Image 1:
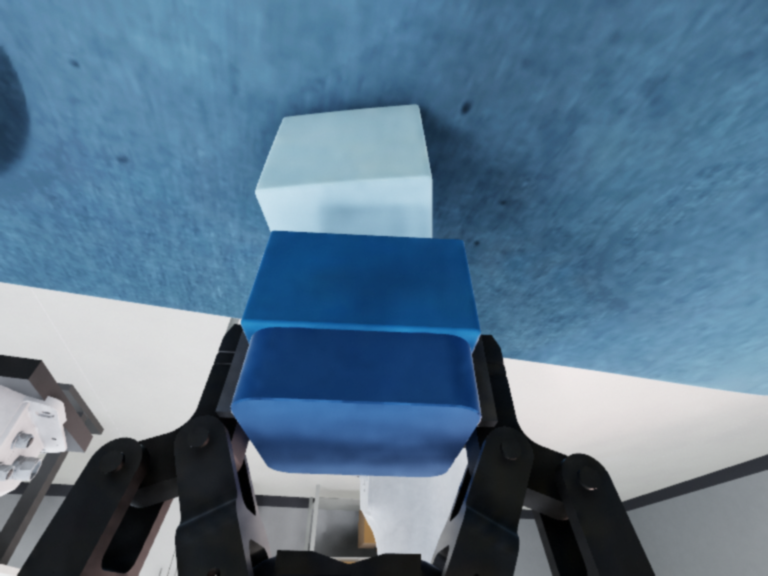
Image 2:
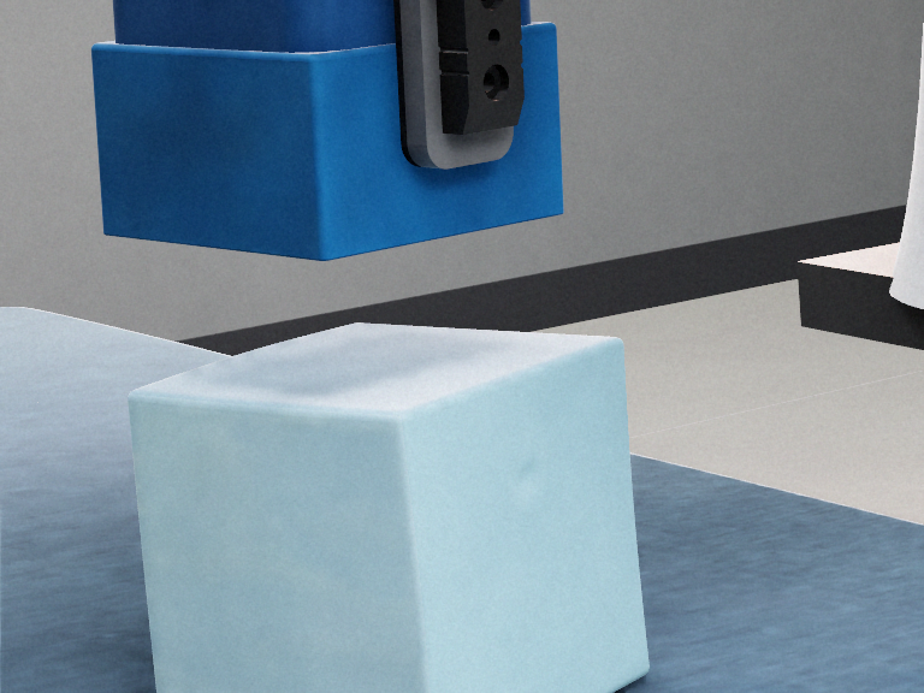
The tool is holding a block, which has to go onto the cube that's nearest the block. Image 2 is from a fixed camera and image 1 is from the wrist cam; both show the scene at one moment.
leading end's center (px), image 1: [366, 296]
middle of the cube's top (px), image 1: [356, 255]
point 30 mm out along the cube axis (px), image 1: [353, 308]
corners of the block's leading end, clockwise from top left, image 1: [269, 229], [465, 239], [435, 344], [295, 338]
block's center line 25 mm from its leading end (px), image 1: [363, 353]
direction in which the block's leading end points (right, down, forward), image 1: [0.02, -0.75, 0.66]
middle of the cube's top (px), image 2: [374, 359]
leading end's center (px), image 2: [333, 224]
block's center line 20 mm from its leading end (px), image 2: [328, 118]
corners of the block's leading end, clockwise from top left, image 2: [100, 235], [342, 192], [567, 213], [324, 262]
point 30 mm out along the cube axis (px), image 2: [360, 202]
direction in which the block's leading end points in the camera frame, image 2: [0.05, 0.98, 0.19]
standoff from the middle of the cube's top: 26.1 mm
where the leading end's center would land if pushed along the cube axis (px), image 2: [346, 360]
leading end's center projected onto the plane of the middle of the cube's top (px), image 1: [367, 251]
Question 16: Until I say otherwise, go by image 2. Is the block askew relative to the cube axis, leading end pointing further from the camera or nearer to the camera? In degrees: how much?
0°
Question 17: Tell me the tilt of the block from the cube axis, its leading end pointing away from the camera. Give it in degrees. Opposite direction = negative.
0
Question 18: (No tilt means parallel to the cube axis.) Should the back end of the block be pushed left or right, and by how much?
Left, 2°
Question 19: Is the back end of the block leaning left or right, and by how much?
Right, 2°
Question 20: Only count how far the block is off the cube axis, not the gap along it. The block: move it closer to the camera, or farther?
Closer
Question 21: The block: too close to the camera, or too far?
Too far
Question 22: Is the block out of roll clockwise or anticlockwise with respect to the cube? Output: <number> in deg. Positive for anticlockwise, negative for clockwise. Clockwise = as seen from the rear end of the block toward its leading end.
-8
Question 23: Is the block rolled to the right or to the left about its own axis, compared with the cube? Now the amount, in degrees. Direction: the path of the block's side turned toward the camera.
8° left
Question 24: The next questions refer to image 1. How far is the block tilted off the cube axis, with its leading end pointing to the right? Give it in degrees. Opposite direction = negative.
2
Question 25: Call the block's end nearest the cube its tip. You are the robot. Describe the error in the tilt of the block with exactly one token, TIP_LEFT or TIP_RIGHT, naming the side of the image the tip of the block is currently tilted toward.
TIP_RIGHT
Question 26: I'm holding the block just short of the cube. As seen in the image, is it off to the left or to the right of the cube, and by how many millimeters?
To the right, 4.9 mm
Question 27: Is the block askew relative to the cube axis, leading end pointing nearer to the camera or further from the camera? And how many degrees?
1° nearer
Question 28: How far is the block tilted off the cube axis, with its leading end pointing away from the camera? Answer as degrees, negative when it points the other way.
-1
